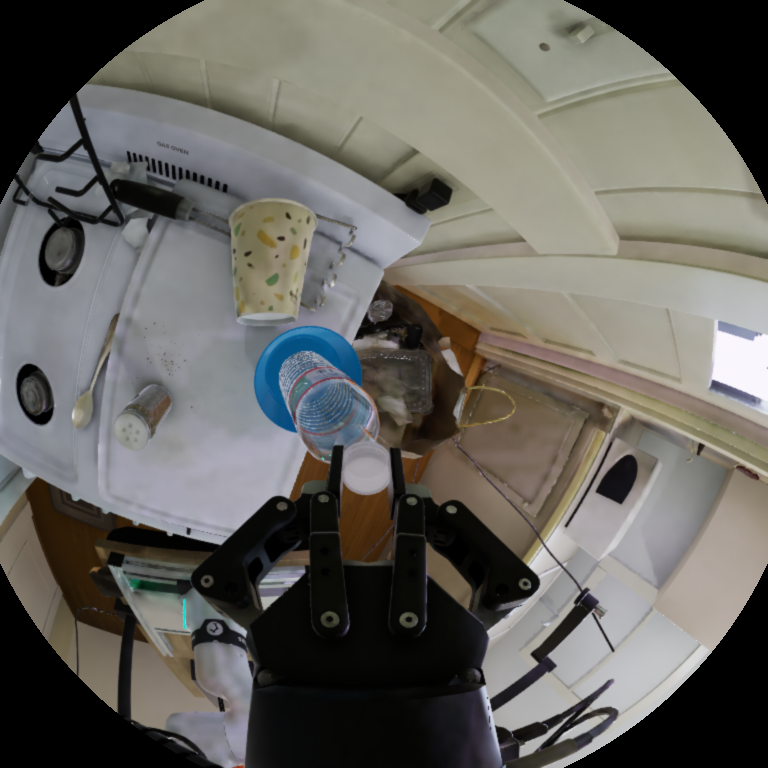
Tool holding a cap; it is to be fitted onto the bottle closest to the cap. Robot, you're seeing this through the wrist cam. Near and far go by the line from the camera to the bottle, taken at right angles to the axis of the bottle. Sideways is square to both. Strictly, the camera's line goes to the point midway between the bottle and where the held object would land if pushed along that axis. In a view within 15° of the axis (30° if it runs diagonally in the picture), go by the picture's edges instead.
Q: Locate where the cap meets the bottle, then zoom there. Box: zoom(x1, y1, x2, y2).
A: zoom(320, 410, 420, 510)
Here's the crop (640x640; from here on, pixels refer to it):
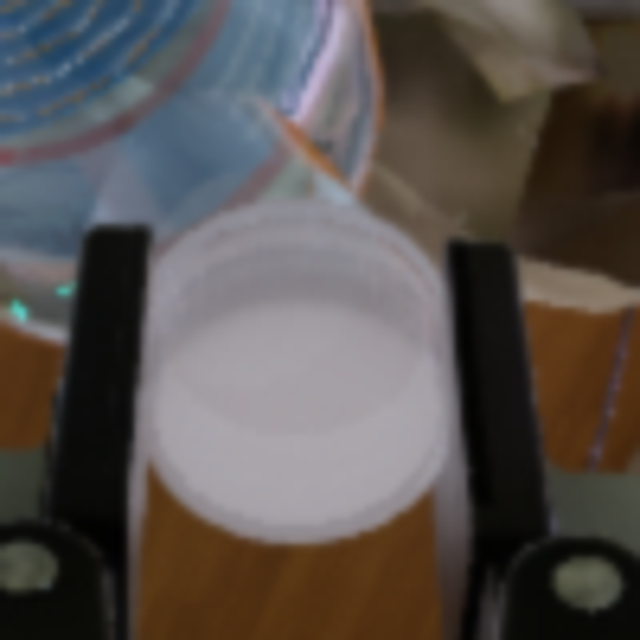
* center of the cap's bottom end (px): (295, 332)
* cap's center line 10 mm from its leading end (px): (296, 396)
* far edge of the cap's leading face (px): (367, 441)
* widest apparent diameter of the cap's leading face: 313 px
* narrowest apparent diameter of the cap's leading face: 257 px
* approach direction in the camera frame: [-0.41, -0.27, 0.87]
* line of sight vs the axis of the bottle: 36 deg
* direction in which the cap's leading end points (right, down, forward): [-0.07, -0.32, 0.95]
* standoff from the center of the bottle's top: 9.1 mm
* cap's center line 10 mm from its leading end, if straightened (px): (337, 389)
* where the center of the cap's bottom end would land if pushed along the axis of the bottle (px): (260, 284)
